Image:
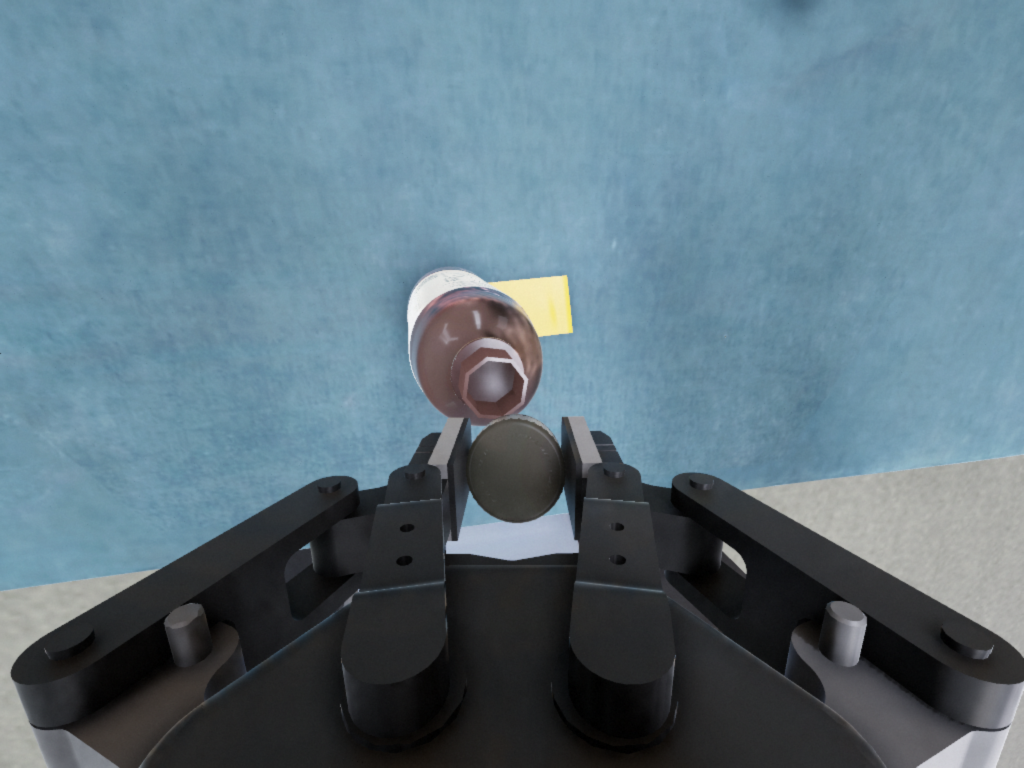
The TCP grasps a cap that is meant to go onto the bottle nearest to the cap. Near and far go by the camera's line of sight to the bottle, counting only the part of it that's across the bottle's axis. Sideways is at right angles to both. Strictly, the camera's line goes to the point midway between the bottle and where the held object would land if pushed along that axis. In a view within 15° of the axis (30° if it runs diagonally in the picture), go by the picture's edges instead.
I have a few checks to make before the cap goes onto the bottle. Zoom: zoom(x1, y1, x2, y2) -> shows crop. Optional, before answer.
zoom(390, 320, 660, 590)
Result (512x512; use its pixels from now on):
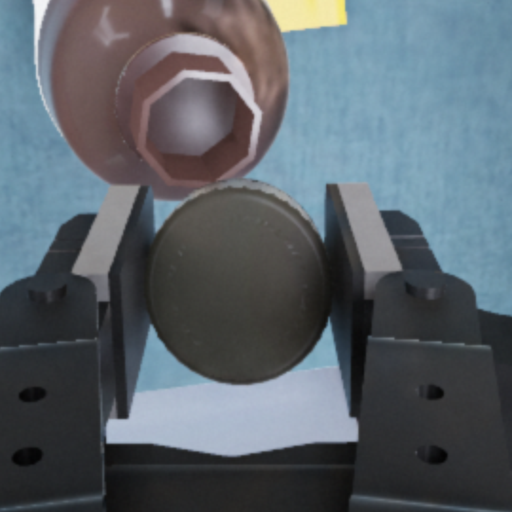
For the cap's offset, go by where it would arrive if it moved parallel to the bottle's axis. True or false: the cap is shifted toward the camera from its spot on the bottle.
False
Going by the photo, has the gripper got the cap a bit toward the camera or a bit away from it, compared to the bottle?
A bit away from the camera, 15 mm.
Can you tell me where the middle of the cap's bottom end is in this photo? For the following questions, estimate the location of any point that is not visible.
(240, 267)
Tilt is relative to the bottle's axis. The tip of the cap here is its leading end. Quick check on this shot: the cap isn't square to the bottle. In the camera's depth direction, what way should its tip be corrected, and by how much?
Toward the camera, 22°
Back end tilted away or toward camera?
toward
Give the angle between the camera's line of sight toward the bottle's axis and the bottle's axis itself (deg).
20
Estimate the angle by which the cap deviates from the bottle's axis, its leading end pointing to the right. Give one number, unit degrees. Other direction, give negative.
4
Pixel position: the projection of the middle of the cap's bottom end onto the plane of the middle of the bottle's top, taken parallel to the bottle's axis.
(209, 206)
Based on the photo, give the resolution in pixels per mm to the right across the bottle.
5.1
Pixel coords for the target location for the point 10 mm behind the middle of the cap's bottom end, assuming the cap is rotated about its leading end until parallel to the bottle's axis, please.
(254, 294)
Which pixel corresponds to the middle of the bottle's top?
(200, 130)
